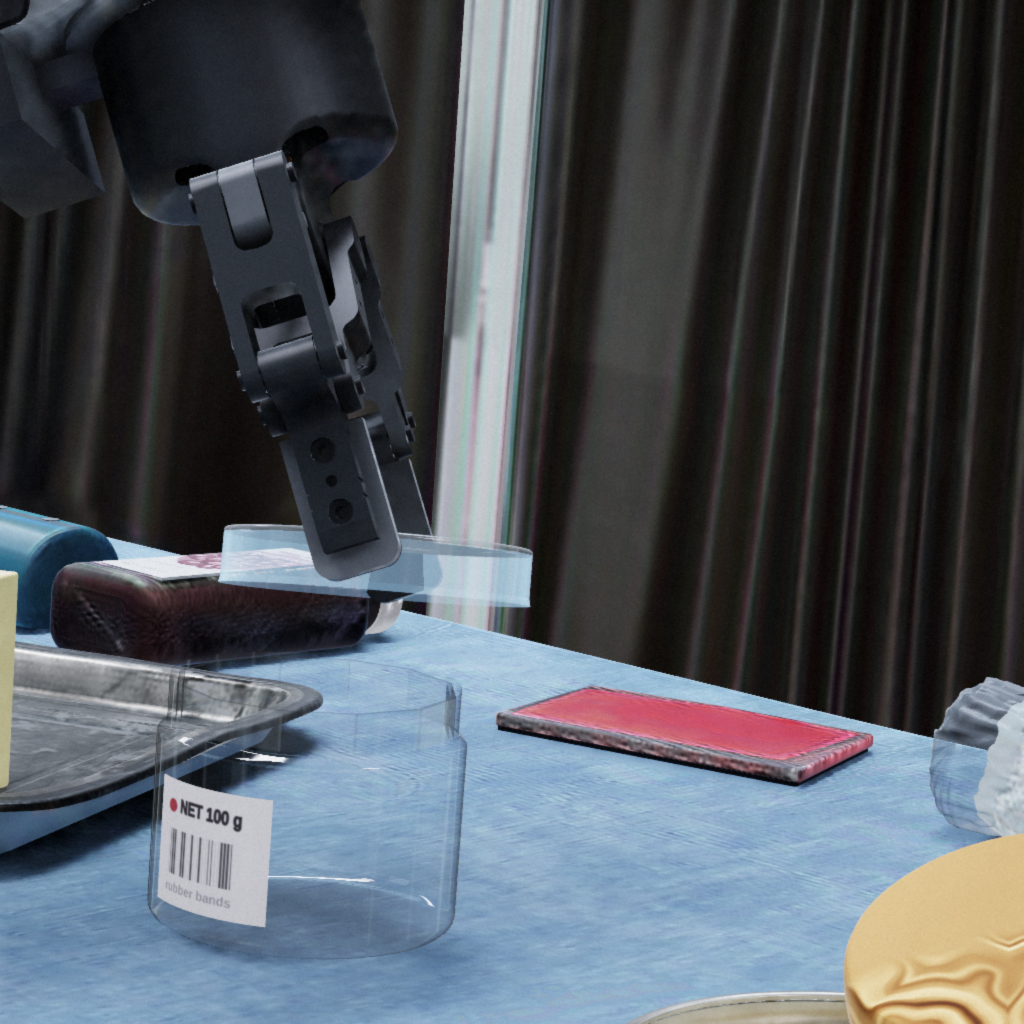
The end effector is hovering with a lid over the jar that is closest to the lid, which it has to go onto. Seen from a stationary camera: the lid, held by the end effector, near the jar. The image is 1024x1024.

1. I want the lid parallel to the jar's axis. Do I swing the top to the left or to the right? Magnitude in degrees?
left, 1°
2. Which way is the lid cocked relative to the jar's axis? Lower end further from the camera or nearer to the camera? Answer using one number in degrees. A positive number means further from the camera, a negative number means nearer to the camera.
-11
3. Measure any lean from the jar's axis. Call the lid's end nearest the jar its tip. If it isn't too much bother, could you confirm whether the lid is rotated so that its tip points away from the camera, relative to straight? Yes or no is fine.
No
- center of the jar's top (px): [317, 683]
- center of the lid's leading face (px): [374, 594]
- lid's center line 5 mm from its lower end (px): [376, 575]
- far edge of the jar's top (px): [320, 657]
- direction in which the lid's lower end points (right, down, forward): [-0.08, 1.00, -0.06]
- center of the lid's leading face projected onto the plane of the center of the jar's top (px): [368, 687]
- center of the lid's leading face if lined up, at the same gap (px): [322, 590]
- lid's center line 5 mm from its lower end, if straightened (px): [375, 576]
